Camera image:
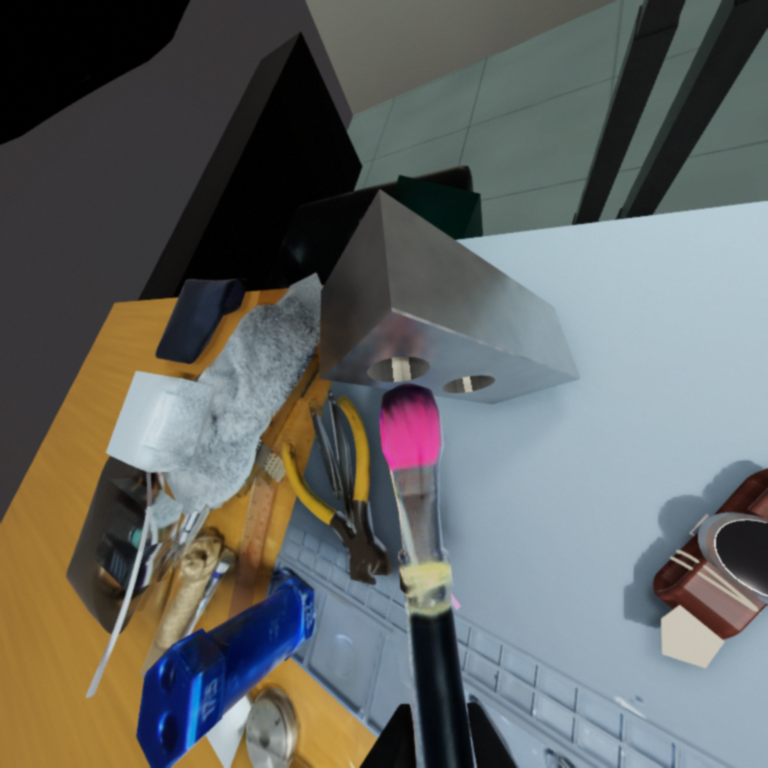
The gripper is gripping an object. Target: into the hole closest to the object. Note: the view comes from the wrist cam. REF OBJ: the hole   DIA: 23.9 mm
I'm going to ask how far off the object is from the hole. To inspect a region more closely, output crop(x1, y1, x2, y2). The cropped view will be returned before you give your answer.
crop(260, 330, 620, 690)
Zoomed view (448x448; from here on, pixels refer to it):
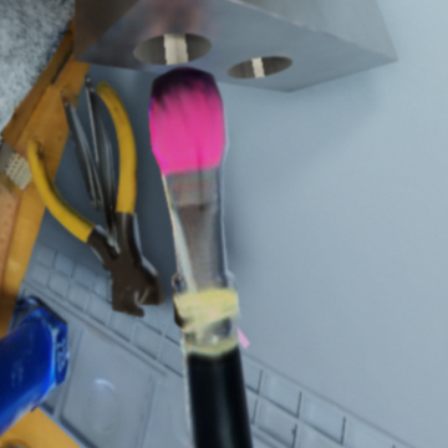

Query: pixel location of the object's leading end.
[182, 70]

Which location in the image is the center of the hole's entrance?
[172, 51]

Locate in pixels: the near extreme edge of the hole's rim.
[170, 33]

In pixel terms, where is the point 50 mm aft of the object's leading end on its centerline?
[200, 249]

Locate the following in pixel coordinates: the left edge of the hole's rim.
[133, 55]

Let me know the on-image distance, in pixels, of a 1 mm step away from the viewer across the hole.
1.3

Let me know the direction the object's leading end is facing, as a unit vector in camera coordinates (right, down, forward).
[-0.06, -0.92, 0.38]

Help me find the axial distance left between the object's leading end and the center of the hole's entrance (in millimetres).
4.4 mm

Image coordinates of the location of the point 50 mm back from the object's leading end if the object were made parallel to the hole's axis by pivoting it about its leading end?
[201, 247]

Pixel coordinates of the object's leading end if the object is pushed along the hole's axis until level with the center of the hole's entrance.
[180, 58]

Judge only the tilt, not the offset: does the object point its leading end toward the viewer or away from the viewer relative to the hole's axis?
away

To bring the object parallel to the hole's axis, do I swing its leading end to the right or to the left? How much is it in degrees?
left, 1 deg

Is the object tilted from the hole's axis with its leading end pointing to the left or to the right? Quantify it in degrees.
right, 1 deg

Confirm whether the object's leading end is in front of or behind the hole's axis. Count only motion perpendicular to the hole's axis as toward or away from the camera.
behind

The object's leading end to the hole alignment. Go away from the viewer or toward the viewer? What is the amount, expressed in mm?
toward, 6.7 mm
